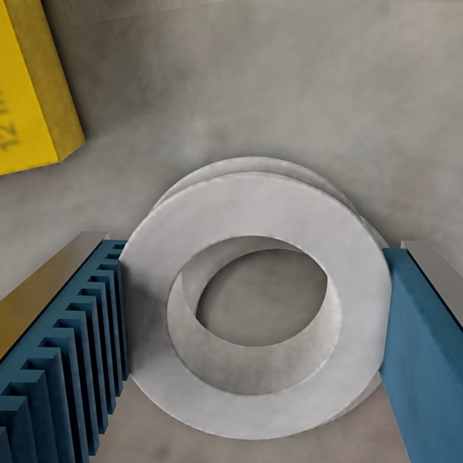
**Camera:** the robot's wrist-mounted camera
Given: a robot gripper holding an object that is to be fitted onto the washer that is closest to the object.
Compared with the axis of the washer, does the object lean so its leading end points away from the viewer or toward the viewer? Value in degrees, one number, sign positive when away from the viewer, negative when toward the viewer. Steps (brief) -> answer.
If it were straight, the object would be seen about 20° from end-on
It's seen about 19° from end-on
Its back end leans 20 - 19 = 1° toward the viewer, so its leading end points away from the viewer
So: 1
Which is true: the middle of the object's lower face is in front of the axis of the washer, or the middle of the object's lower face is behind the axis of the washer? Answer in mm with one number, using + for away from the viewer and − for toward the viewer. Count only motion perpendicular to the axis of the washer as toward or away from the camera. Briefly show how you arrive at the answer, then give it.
Leading end at [254, 280], washer at [275, 324]
Gap along the axis ≈ 17.9 mm
Pushed straight on, it lands at [246, 247]
Its miss has a component of 82.2 px toward the viewer
Scale that way ≈ 5.09 px/mm
Offset = 82.2 / 5.09 = 16.1 mm
So: -16.1
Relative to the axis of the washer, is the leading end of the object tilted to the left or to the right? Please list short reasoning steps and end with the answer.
Leading end at [254, 280]
10 mm back along its center line: [253, 304]
If it were straight, that would be at [261, 305]
The difference has a component of 6.9 px to the left
At about 7.33 px/mm, that's 6.9 / 7.33 = 0.9 mm
Its back end leans asin(0.9 / 10) = 5° that way, so its leading end points to the right
So: right
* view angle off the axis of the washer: 24°
